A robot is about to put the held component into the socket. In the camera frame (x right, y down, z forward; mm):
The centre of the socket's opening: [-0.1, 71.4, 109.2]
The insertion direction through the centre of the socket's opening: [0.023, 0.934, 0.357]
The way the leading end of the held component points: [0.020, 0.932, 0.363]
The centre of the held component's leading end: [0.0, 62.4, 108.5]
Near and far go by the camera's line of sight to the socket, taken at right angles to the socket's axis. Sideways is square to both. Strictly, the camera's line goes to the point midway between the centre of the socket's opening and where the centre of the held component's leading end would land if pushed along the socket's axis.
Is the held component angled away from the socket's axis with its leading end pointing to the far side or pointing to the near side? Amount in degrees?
0°

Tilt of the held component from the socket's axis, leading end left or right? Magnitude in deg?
0°

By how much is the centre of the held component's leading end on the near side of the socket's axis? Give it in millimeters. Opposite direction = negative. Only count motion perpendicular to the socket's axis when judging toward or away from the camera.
-2.6
